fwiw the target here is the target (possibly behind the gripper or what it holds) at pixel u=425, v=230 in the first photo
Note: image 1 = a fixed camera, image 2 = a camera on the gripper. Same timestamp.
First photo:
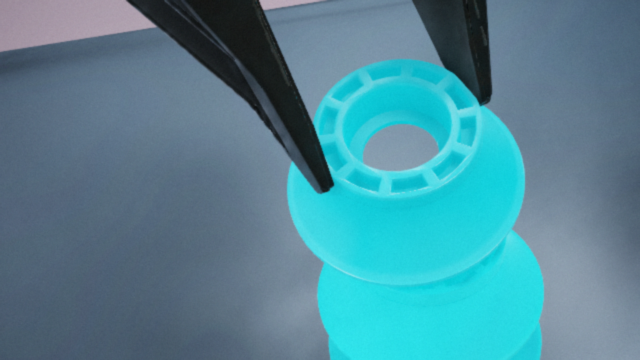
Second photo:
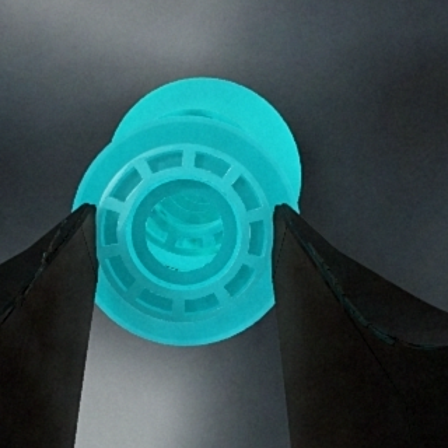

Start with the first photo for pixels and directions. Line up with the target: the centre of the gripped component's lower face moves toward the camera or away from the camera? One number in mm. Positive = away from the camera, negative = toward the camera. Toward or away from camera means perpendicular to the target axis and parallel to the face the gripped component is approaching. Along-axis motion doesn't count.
-11.3

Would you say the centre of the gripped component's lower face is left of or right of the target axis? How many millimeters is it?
Left, 4.6 mm

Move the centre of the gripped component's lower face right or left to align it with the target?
Right

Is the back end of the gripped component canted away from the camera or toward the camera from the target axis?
Toward

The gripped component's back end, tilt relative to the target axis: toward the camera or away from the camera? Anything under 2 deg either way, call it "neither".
Toward

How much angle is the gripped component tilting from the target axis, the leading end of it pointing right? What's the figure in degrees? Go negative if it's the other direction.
1.9

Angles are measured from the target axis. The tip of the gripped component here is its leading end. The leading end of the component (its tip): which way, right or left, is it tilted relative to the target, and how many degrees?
Right, 1.9°

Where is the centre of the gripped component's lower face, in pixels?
(404, 181)

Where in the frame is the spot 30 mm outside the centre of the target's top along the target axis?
(420, 149)

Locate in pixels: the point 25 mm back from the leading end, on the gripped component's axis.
(396, 126)

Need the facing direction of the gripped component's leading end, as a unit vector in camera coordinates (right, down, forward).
[0.14, 0.54, 0.83]

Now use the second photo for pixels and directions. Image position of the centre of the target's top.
(192, 183)

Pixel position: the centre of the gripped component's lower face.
(185, 230)

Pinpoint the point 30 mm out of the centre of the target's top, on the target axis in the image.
(177, 195)

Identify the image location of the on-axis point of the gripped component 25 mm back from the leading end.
(183, 233)

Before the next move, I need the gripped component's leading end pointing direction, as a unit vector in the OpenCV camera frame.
[0.02, 0.00, 1.00]

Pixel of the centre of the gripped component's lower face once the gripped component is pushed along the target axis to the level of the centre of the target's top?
(188, 226)

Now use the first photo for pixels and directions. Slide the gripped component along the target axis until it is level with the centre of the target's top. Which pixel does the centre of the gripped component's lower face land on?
(405, 199)

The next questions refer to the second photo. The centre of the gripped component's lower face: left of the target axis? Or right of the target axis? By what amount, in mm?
Left, 1.2 mm

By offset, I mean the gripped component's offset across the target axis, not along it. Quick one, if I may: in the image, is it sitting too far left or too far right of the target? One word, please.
left
